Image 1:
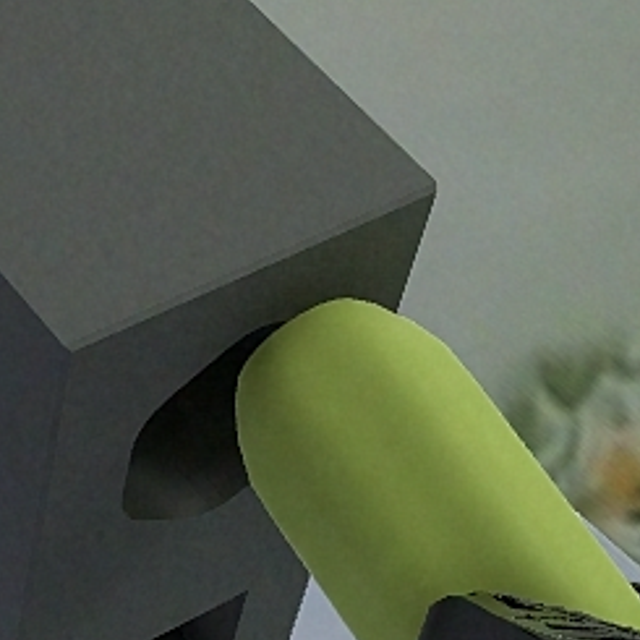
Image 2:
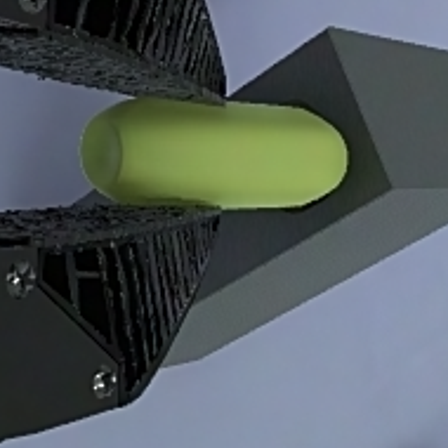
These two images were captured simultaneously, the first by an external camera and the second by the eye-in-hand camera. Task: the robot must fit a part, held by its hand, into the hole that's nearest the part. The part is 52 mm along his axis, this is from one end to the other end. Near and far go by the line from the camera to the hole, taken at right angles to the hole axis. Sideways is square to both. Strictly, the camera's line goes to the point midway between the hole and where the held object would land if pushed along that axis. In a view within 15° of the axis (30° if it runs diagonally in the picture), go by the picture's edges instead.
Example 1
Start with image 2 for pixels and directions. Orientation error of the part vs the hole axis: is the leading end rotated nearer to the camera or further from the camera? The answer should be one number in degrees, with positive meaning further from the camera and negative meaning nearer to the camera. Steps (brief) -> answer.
Leading end at [326, 158]
50 mm back along its center line: [112, 152]
If it were straight, that would be at [136, 154]
The difference has a component of 26.1 px further from the camera
At about 4.11 px/mm, that's 26.1 / 4.11 = 6.4 mm
Its back end leans asin(6.4 / 50) = 7° that way, so its leading end points nearer to the camera
So: -7
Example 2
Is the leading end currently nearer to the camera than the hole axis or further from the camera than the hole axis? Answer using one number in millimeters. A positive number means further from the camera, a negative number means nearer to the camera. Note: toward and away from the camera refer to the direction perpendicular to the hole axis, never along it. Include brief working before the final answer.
Image 2: leading end at [326, 158], hole at [294, 156]
Image 1: leading end at [299, 347], hole at [234, 423]
Let g be the gap along the axis, d the offset away from image 2's camera, and s the offset downward in image 2
s ≈ 0.1 mm
In image 2 it looks -6.8 mm out along the axis: 0.66 g + 0.75 d = -6.8
In image 1 it looks 8.7 mm across the axis (right is positive): -0.87 d + 0.49 s = 8.7
Solving: g = 1.0 mm, d = -9.9 mm
So: -9.9
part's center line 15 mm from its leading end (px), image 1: [394, 478]
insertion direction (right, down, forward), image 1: [-0.56, -0.69, 0.46]
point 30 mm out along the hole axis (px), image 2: [189, 154]
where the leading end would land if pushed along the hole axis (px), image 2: [329, 158]
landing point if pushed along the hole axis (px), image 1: [292, 339]
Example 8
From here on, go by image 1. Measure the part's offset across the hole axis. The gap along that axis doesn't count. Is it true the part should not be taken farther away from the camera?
No
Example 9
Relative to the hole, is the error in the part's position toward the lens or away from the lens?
Toward the lens
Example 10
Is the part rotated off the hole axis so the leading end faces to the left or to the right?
right
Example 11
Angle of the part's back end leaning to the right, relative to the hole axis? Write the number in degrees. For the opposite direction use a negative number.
-7
